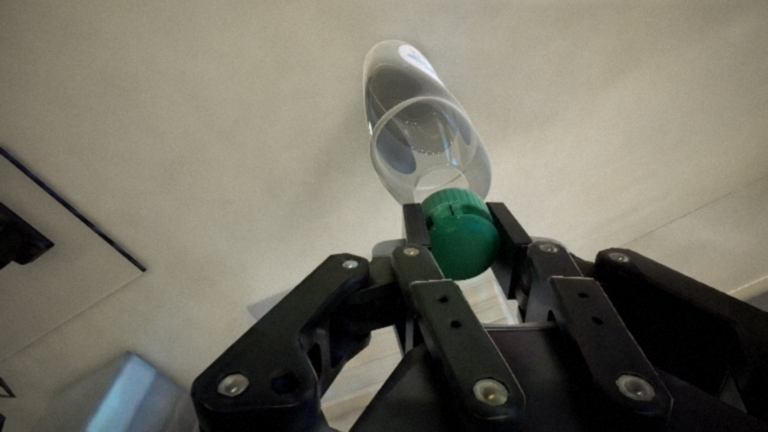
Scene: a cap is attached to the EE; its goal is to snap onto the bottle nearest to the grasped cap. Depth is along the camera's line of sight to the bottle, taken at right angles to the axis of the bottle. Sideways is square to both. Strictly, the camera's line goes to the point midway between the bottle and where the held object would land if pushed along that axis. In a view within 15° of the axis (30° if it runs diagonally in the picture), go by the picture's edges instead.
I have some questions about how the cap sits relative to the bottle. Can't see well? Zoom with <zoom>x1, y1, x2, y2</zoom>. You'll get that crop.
<zoom>380, 140, 530, 290</zoom>
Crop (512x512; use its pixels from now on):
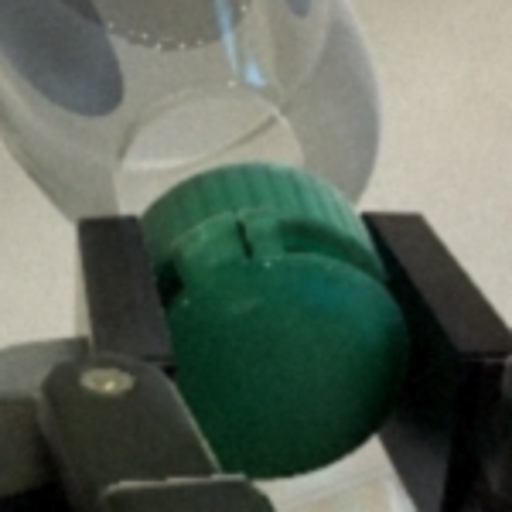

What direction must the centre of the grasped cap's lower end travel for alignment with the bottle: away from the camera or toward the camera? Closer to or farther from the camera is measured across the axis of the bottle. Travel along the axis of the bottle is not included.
toward

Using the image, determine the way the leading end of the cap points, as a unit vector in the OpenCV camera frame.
[-0.04, -0.51, 0.86]

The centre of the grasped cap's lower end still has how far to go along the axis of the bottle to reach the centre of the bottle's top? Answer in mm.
18 mm

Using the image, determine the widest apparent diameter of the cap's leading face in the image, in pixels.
257 px

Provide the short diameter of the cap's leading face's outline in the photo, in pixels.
213 px

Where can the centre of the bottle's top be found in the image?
[205, 169]

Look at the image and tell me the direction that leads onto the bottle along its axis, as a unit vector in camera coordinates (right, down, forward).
[-0.03, -0.50, 0.87]

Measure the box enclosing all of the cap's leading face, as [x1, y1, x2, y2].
[115, 161, 370, 377]

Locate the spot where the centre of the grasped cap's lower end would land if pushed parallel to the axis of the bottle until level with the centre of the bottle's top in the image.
[218, 202]

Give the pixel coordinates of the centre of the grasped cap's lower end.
[242, 274]
